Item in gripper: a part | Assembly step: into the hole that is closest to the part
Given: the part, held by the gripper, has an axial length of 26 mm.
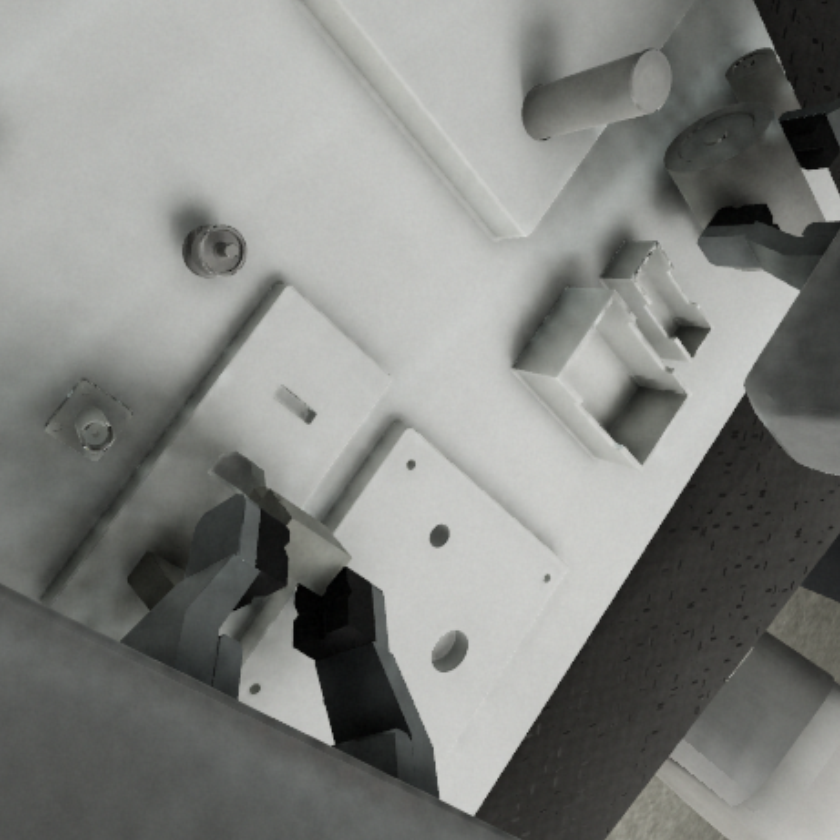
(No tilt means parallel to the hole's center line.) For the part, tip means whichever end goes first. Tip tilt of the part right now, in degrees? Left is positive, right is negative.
-4°

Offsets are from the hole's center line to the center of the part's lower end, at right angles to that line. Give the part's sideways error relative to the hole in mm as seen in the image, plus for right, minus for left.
+3.4 mm

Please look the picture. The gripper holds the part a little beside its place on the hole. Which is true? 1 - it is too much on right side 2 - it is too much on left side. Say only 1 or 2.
1

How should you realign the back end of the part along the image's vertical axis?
Tilt it up

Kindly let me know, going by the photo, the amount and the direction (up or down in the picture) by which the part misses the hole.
Down, 4.7 mm

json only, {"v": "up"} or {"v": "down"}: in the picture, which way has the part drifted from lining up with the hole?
{"v": "down"}

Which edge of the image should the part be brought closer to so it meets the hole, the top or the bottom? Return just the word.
top
